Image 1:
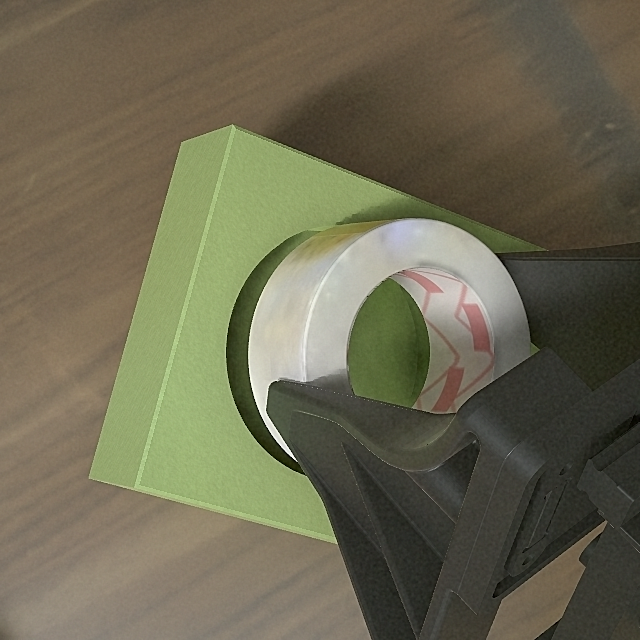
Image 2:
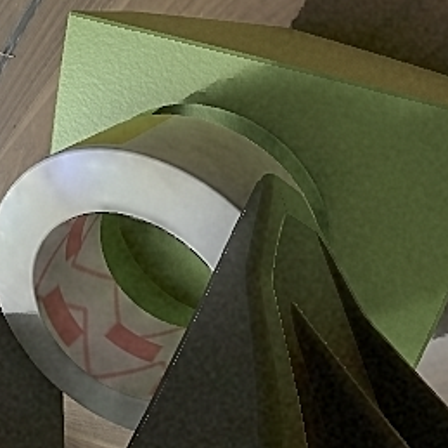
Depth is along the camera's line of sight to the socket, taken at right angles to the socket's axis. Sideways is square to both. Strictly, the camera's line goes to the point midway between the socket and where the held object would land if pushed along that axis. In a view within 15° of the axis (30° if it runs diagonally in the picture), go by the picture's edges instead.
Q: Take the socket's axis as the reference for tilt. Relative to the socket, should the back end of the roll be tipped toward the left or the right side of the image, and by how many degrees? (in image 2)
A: Toward the left side, 3 degrees
